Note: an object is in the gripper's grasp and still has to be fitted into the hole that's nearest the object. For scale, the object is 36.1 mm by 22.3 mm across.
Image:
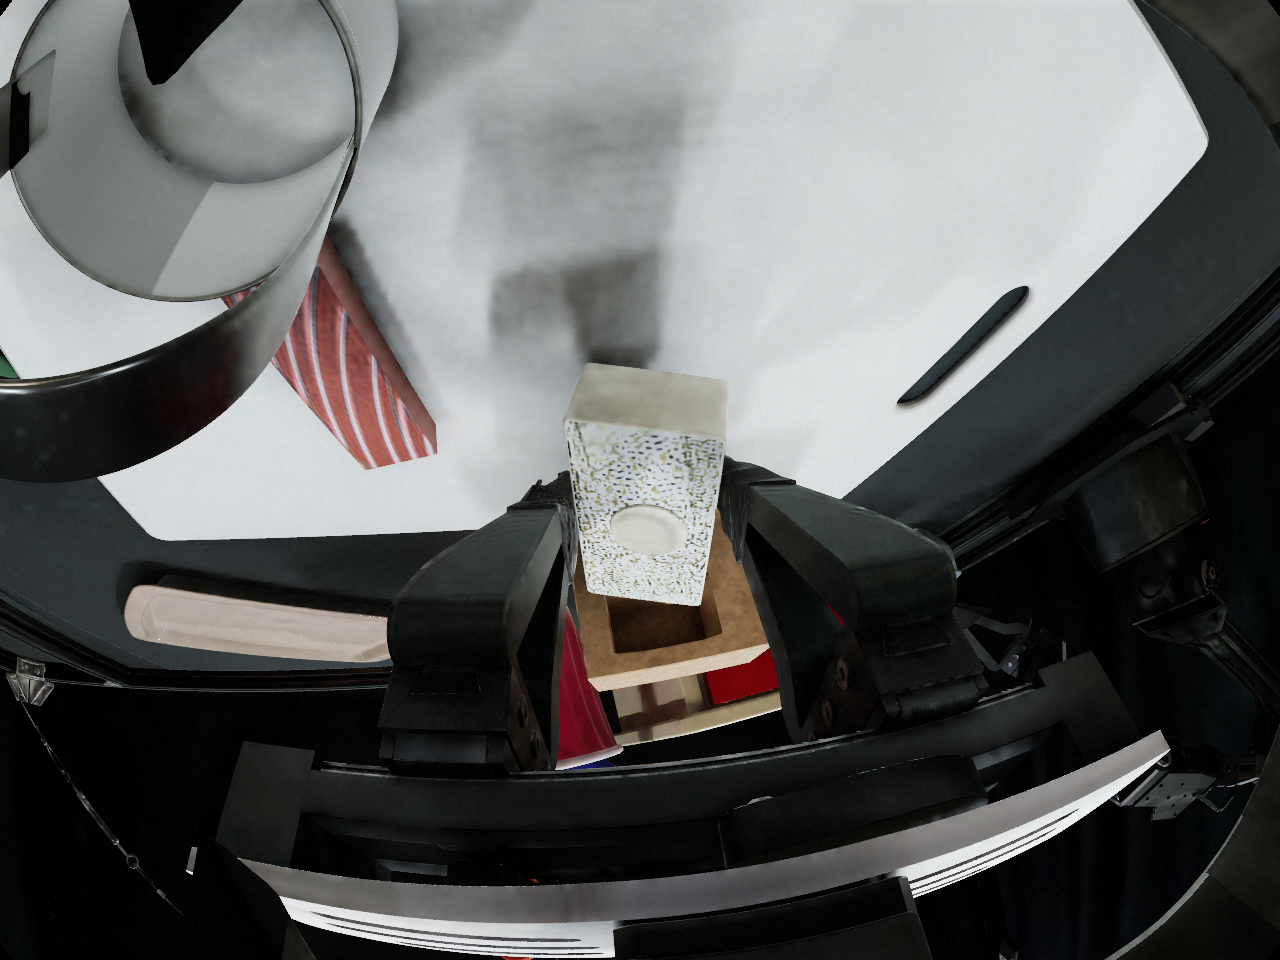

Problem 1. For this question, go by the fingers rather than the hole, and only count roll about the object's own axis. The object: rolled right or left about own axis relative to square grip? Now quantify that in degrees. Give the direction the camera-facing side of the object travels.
left, 14°
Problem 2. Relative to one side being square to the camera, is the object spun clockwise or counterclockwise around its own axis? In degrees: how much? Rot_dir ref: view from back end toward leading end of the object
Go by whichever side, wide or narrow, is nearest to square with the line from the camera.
clockwise, 8°
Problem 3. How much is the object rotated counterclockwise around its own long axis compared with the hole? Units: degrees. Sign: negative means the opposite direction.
-19
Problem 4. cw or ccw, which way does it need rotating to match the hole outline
ccw
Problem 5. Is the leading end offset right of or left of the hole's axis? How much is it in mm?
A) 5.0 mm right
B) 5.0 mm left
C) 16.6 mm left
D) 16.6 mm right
B
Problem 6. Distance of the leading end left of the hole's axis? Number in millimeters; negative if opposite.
5.0
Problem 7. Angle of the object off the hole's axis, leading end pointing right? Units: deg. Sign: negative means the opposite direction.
0
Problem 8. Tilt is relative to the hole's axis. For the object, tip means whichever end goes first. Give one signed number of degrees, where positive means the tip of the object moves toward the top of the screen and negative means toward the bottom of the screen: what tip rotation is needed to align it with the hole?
16
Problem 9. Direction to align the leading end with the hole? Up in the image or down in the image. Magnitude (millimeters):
down, 11.2 mm
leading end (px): (648, 572)
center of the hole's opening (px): (662, 613)
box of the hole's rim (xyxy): [603, 571, 723, 656]
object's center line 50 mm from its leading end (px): (649, 464)
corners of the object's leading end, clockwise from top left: (600, 539), (705, 551), (700, 607), (587, 593)
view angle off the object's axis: 33°
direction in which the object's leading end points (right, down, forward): [0.01, 0.68, 0.73]
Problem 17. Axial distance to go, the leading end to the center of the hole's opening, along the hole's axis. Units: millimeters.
Hard to tell when looking along the axis: roughly 0 to 14 mm. A look from the side would settle it.
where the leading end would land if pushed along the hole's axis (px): (647, 581)
